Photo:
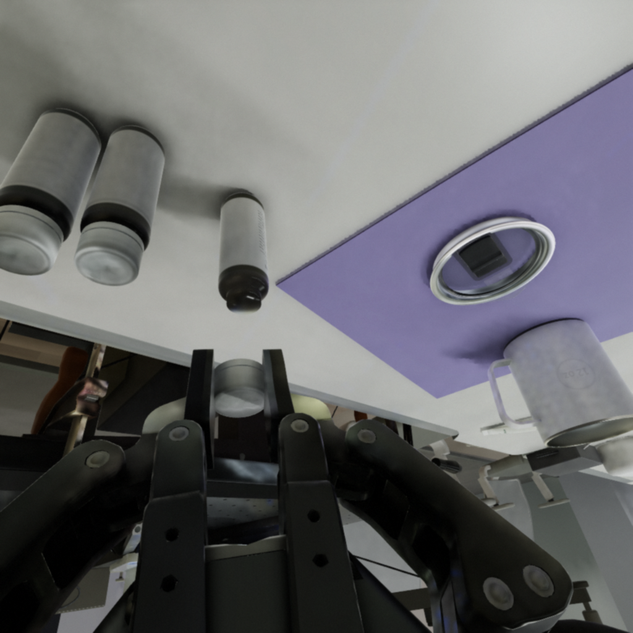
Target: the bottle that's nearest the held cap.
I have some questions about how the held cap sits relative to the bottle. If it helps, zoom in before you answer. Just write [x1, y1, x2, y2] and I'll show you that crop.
[110, 240, 340, 470]
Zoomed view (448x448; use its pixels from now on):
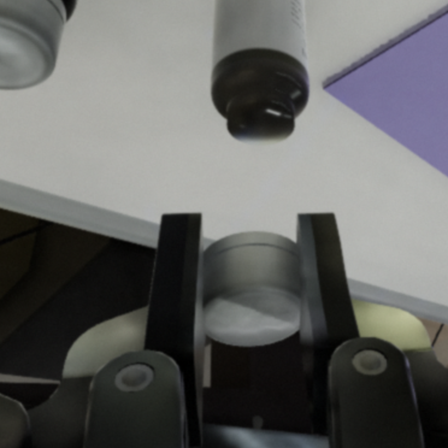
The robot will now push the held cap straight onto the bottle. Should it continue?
No. Tilt the held cap's tail end 9.9° away from the camera, pivoting on its leading end. Move the held cap 2 mm right and 4 mm away from the camera. Then push it straight on.
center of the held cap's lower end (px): (252, 262)
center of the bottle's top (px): (261, 126)
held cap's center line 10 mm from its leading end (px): (253, 304)
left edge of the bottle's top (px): (226, 126)
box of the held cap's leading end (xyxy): [198, 229, 304, 292]
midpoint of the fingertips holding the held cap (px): (252, 254)
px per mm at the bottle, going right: 4.2
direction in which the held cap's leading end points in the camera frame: [-0.16, -0.70, 0.69]
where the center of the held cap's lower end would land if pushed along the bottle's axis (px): (251, 116)
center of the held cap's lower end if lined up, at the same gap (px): (263, 270)
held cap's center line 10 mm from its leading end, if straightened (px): (252, 308)
